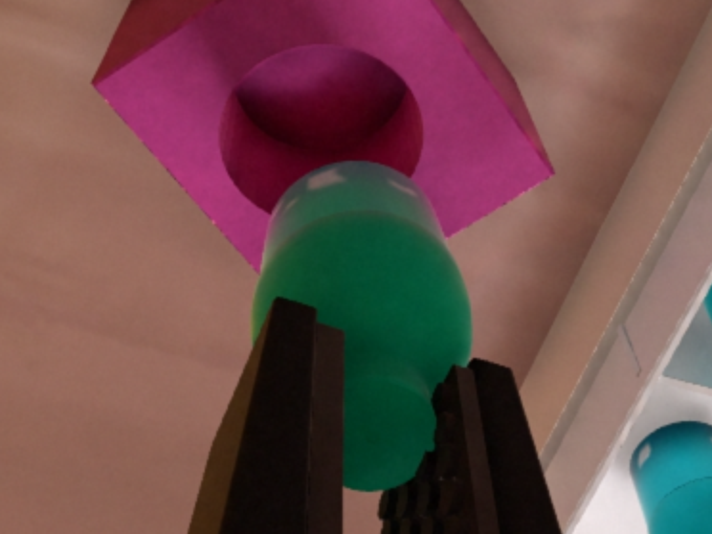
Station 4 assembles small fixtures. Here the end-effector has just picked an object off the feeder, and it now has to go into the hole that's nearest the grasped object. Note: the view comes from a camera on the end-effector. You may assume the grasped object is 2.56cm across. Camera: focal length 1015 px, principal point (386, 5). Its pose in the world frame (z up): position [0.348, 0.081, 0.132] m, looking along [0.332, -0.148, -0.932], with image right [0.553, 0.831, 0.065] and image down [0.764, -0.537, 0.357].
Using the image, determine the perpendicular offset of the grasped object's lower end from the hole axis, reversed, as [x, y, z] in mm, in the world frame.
[-5.4, -1.2, 0.0]

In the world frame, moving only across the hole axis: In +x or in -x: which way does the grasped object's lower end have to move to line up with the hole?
-x

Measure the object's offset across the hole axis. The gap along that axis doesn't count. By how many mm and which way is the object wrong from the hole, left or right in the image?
4.0 mm right

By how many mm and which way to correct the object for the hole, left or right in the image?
4.0 mm left

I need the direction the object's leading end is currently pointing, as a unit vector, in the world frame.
[0.09, -0.07, -0.99]

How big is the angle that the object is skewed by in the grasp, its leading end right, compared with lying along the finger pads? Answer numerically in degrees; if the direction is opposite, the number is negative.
-0.5

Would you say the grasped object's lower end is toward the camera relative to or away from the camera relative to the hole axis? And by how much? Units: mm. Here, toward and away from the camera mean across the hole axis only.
away, 3.9 mm

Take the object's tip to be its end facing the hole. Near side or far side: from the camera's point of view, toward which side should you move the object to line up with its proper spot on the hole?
Near side

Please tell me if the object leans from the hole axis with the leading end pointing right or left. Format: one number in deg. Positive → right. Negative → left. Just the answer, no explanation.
-1.0

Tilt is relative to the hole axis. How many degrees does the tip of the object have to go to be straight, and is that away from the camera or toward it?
6.4°, toward the camera

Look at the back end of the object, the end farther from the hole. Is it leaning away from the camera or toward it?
Toward it

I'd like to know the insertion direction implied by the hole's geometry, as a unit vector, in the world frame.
[0.00, 0.00, -1.00]
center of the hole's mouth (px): (321, 138)
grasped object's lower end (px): (353, 239)
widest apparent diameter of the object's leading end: 174 px
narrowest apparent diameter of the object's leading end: 157 px
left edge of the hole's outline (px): (218, 142)
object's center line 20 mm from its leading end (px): (361, 319)
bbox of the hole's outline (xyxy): [218, 44, 423, 225]
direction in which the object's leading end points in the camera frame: [-0.08, -0.25, 0.97]
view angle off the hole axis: 28.4 degrees
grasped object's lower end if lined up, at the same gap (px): (322, 215)
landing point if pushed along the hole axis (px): (348, 159)
